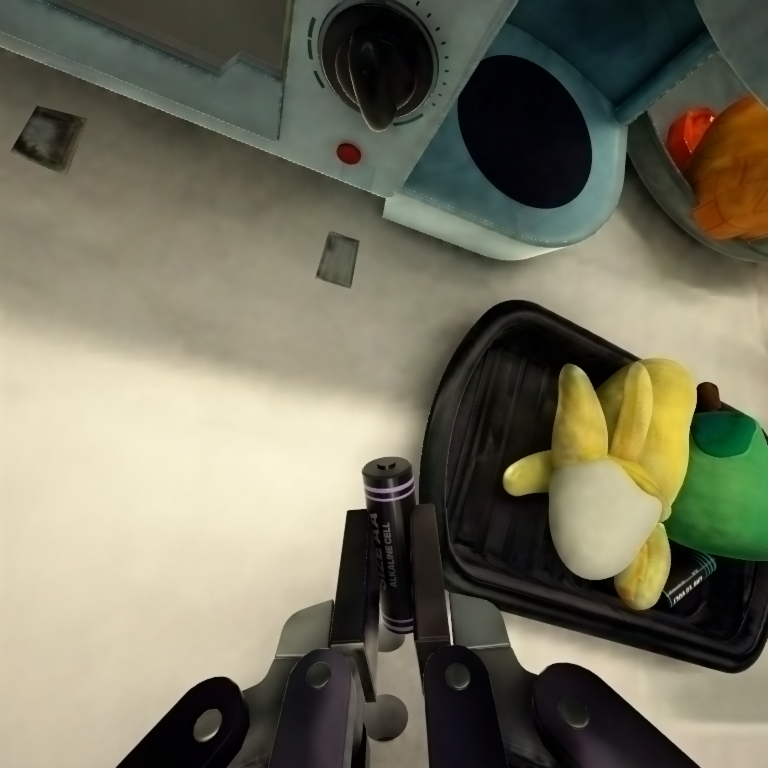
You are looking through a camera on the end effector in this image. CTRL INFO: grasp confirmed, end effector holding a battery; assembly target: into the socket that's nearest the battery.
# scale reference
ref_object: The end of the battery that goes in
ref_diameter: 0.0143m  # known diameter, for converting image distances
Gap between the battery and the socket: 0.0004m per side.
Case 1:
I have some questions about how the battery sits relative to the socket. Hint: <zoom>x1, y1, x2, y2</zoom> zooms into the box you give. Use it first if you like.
<zoom>180, 318, 630, 768</zoom>
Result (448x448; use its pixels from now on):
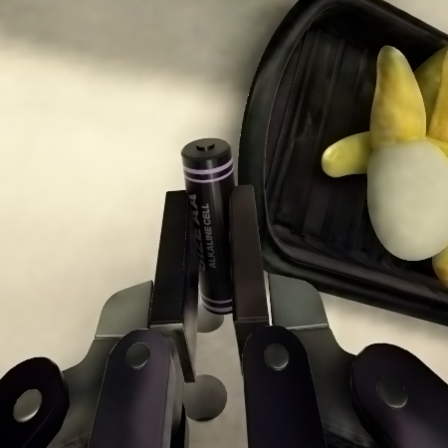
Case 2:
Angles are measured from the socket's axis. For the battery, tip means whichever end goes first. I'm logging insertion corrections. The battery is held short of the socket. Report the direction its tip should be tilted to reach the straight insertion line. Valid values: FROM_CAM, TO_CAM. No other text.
TO_CAM
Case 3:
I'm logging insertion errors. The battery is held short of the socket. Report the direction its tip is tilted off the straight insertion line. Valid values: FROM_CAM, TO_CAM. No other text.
FROM_CAM
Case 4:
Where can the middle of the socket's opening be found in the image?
(203, 396)
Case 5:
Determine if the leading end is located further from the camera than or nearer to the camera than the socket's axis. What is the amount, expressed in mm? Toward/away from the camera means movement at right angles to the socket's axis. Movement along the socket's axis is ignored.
Further, 0.3 mm
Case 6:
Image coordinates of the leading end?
(223, 297)
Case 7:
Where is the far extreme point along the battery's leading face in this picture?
(221, 279)
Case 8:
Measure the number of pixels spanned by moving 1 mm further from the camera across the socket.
3.1
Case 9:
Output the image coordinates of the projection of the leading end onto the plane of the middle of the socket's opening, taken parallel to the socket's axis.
(229, 393)
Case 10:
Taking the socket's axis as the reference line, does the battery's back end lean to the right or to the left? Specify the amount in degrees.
Left, 3.2°
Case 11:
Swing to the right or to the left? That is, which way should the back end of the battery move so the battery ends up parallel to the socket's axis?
Right
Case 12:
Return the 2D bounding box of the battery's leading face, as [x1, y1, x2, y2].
[200, 279, 247, 316]
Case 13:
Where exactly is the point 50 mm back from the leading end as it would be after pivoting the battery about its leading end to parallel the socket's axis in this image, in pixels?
(213, 138)
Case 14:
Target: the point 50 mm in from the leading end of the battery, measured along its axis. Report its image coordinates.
(204, 144)
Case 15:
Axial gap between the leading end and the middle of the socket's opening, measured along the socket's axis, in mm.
33.4 mm
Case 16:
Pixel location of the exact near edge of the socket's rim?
(204, 421)
